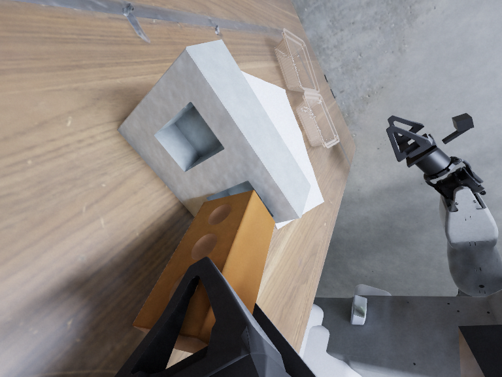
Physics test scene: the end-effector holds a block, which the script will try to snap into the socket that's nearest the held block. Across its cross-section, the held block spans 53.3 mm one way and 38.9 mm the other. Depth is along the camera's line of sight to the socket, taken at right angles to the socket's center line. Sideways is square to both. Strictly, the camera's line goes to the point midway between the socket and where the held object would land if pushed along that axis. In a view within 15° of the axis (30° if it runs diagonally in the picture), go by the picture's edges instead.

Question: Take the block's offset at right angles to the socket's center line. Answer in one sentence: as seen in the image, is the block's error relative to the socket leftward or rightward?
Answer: Its error is rightward.
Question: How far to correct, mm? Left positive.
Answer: 3 mm
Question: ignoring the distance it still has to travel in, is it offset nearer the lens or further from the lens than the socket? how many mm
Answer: nearer the lens, 3 mm
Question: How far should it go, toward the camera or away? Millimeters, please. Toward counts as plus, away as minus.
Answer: -3 mm
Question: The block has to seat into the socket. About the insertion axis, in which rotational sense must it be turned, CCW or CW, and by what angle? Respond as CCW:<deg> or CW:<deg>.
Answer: CCW:8
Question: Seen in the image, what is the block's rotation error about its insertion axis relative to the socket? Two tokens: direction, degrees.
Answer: clockwise 8
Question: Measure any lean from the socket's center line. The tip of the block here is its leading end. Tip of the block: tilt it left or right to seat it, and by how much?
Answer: Right by 8°
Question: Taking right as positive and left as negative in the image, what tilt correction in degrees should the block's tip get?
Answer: 8°
